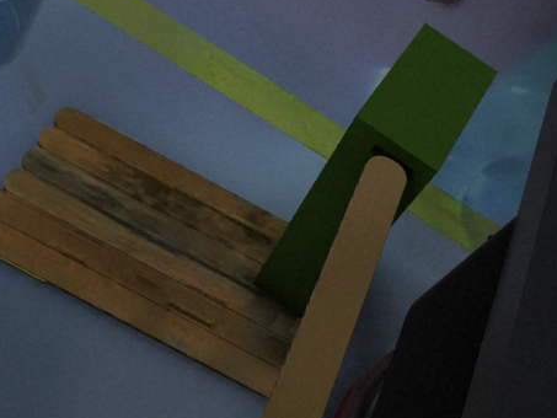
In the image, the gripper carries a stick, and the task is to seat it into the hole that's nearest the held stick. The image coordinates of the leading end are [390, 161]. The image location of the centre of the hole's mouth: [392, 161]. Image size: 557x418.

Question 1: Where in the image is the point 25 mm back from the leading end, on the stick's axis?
[356, 249]
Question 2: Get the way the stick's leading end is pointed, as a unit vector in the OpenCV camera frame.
[0.34, -0.73, 0.59]
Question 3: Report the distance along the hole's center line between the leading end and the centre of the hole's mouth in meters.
0.0042 m
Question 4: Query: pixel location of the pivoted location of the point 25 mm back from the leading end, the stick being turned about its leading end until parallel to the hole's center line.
[339, 239]
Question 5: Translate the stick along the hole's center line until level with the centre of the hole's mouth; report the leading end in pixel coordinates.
[398, 150]
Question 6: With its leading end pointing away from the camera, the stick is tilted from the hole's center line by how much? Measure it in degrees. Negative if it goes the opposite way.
-1
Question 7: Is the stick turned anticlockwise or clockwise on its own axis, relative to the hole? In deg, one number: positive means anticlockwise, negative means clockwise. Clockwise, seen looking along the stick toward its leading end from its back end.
-1
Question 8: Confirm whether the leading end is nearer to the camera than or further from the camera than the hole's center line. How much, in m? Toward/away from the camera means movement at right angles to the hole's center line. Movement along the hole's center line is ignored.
0.0041 m nearer
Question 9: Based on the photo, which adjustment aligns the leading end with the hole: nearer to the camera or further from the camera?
further
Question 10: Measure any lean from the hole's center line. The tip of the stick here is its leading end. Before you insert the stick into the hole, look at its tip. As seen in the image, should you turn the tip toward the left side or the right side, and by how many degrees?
The right side, 9 degrees
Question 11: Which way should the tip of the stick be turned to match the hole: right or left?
Right
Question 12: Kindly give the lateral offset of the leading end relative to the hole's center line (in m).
0.0041
